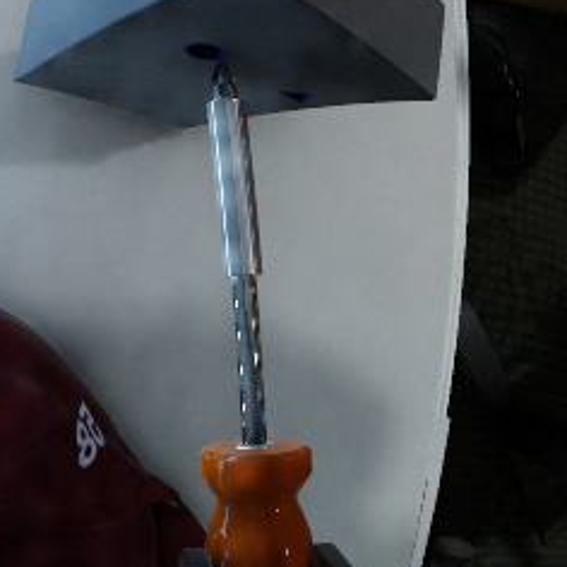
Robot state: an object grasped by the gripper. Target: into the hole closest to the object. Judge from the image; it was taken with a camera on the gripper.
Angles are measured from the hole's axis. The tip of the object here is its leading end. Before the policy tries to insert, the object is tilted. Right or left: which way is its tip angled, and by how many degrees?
Left, 14 degrees

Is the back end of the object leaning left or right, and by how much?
Right, 14°

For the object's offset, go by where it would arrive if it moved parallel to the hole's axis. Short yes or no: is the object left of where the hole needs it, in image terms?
No

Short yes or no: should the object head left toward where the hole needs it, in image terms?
Yes

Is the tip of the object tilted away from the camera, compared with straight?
Yes

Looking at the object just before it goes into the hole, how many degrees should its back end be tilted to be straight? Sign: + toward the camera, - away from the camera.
-3°

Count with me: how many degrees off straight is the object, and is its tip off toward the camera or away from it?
3 degrees, away from the camera.
